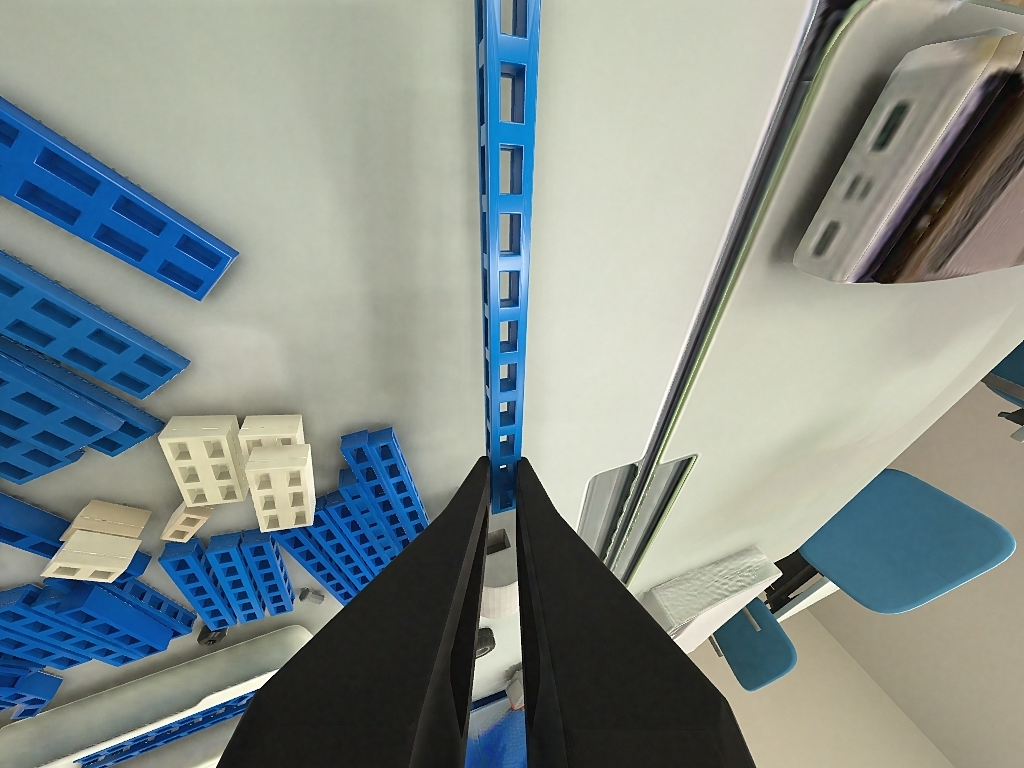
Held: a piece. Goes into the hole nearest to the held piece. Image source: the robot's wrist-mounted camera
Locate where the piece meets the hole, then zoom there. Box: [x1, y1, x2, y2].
[390, 390, 630, 630]
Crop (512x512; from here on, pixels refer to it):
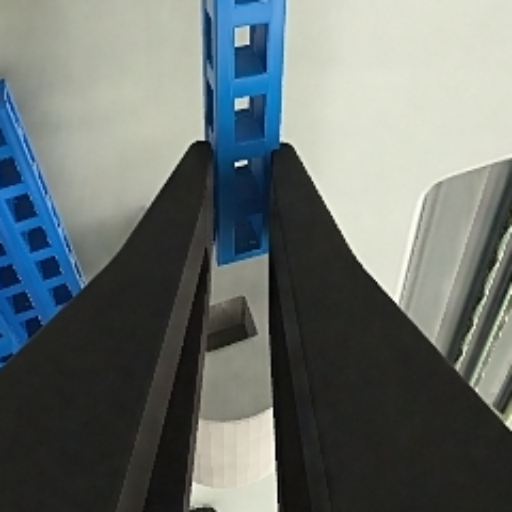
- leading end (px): (240, 241)
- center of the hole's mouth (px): (225, 322)
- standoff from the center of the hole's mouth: 41 mm
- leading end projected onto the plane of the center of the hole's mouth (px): (240, 359)
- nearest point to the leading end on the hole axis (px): (223, 203)
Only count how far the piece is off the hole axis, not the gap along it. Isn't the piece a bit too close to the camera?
Yes
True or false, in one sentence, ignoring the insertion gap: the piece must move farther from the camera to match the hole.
True, it must move farther from the camera.
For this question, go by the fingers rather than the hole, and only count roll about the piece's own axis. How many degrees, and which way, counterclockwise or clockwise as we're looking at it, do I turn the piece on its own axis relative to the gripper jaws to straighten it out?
18.7 degrees clockwise
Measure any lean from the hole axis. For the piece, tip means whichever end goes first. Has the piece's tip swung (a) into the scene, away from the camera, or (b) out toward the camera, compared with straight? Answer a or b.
b
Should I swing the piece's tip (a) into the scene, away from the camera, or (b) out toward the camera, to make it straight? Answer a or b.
a
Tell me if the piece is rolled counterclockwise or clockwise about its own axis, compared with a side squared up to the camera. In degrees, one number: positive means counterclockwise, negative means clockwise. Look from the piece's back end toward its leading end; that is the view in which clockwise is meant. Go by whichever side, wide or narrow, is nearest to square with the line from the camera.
17.7
